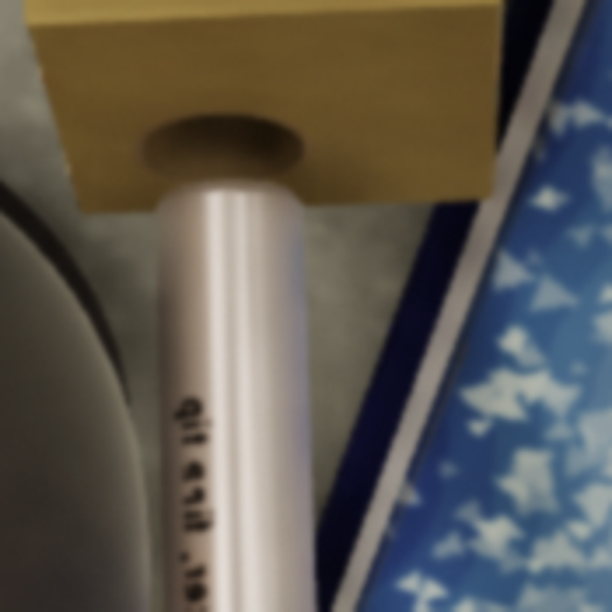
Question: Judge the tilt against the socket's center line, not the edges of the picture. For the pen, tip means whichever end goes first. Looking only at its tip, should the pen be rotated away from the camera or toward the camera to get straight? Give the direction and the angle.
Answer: Away from the camera, 10°
